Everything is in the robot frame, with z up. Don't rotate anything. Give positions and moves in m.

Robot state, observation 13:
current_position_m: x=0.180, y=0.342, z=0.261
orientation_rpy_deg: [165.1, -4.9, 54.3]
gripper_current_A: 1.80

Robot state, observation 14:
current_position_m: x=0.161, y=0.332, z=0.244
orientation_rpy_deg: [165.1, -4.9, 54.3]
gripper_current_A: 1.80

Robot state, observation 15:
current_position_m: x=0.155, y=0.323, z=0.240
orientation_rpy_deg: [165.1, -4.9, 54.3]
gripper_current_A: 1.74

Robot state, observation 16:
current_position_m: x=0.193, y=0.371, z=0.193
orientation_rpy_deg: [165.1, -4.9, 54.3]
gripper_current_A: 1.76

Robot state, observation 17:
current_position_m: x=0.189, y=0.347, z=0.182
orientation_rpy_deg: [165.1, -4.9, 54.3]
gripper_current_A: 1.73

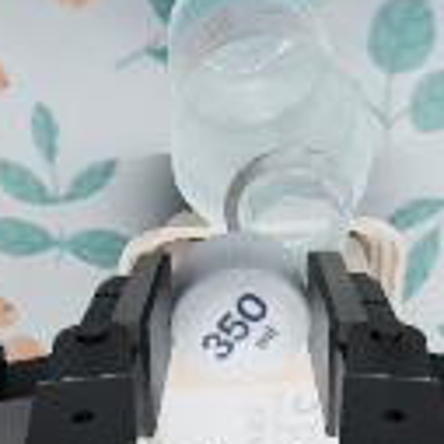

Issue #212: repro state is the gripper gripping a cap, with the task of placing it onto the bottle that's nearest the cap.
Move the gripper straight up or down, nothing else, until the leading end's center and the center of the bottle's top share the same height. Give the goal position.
x=0.189, y=0.347, z=0.174
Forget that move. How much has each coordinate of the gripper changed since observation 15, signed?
x=0.034, y=0.024, z=-0.058
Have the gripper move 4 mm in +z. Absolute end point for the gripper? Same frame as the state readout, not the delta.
x=0.189, y=0.347, z=0.186
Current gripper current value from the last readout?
1.73 A
